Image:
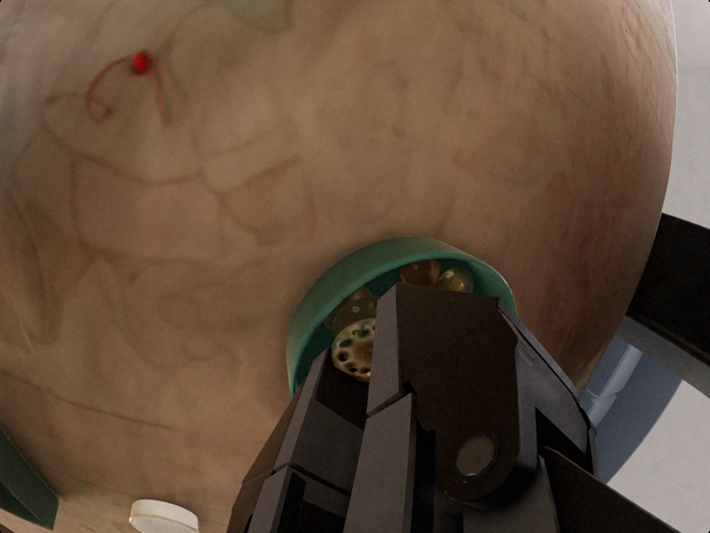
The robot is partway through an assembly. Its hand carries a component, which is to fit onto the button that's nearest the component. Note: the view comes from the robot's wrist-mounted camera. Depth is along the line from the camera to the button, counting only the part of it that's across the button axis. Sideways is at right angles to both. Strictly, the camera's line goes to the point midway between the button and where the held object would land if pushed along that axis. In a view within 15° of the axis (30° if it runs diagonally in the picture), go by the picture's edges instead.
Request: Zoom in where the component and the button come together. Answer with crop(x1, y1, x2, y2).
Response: crop(280, 220, 440, 380)
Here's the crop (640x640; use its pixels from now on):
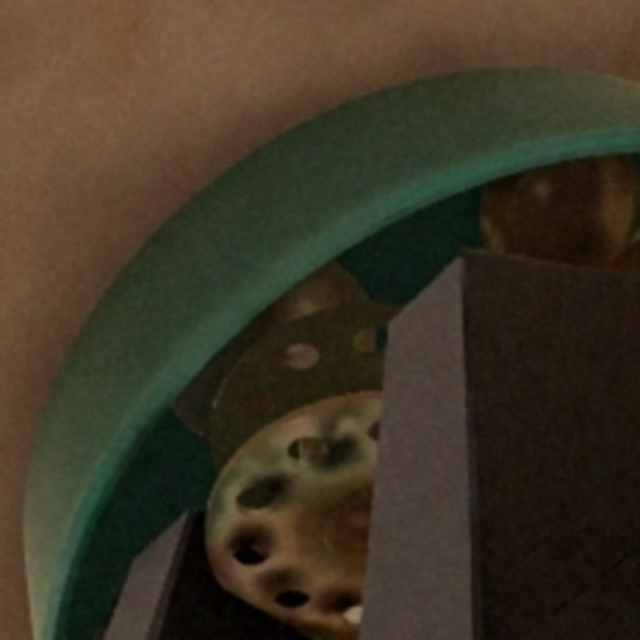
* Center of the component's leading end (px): [360, 429]
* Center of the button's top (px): [272, 358]
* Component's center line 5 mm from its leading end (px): [365, 475]
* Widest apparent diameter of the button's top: 227 px
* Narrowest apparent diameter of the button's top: 190 px
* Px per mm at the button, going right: 12.7
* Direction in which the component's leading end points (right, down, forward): [-0.03, -0.44, 0.90]
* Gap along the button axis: 0.0145 m
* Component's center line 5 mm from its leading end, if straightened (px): [386, 467]
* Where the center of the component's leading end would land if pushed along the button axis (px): [298, 335]
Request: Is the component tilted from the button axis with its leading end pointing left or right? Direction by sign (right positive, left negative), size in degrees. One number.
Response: 16
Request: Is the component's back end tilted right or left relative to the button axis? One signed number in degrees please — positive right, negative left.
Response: -16
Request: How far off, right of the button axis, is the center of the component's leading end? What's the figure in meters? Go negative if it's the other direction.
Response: 0.0026
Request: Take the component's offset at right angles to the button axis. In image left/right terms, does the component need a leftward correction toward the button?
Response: Yes
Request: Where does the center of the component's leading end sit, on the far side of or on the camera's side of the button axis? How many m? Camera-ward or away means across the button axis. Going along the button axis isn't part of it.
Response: 0.0005 m to the camera's side
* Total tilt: 16°
